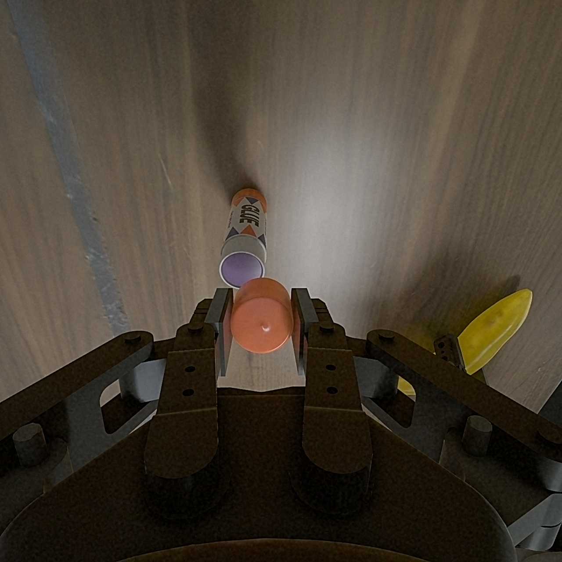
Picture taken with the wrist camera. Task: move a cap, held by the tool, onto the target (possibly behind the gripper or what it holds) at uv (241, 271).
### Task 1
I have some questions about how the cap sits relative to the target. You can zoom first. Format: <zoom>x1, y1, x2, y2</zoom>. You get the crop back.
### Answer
<zoom>190, 230, 330, 370</zoom>
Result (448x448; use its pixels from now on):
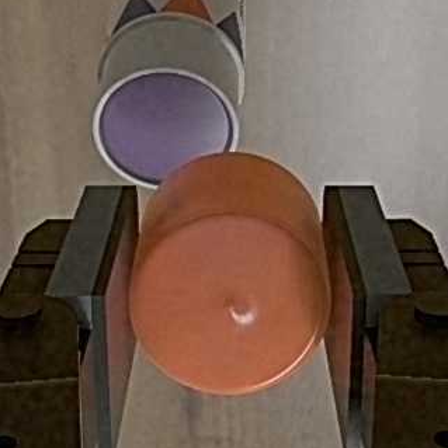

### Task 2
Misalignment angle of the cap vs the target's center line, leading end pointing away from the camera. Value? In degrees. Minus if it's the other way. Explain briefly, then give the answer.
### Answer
If it were straight, the cap would be seen about 38° from end-on
It's seen about 21° from end-on
Its back end leans 38 - 21 = 17° nearer to the camera, so its leading end points further from the camera
Final answer: 17

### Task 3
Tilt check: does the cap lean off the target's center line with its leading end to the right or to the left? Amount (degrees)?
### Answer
1° right
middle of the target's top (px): x=165, y=131
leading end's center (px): x=231, y=238
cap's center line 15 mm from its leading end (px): x=230, y=277
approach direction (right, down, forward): [-0.03, -0.56, 0.83]
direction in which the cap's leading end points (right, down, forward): [-0.04, -0.29, 0.96]
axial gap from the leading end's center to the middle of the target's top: 29.5 mm
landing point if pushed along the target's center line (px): x=233, y=133
